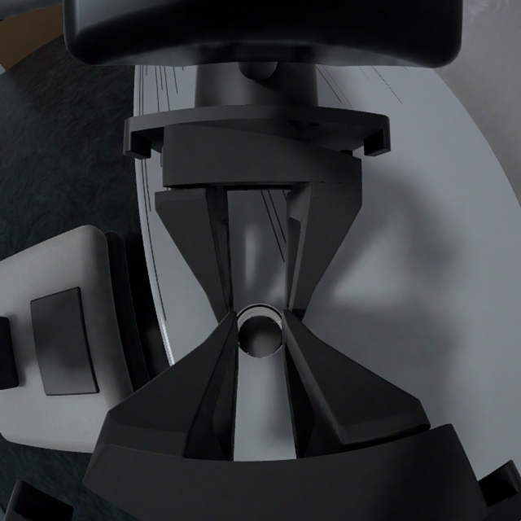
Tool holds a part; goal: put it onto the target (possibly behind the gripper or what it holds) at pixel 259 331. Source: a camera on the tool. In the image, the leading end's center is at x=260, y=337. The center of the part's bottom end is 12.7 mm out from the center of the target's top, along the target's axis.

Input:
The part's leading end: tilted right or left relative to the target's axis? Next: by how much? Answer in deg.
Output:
Can't tell exactly from this view: somewhere between 23° left and 14° right. I'd look again from closer, or from another side.
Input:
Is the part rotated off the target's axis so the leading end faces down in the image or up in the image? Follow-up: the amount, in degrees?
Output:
Hard to tell from this view: probably between 15° up and 23° down. A closer look or another angle would help.
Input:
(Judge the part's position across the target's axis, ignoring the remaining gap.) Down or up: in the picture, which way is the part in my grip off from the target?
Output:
down
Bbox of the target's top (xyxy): [235, 306, 284, 355]
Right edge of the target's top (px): x=284, y=330
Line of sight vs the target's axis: 2°
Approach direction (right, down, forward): [-0.02, 0.23, 0.97]
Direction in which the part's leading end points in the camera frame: [0.00, 0.43, 0.90]
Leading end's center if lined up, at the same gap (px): x=260, y=332
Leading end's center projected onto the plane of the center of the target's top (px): x=259, y=335
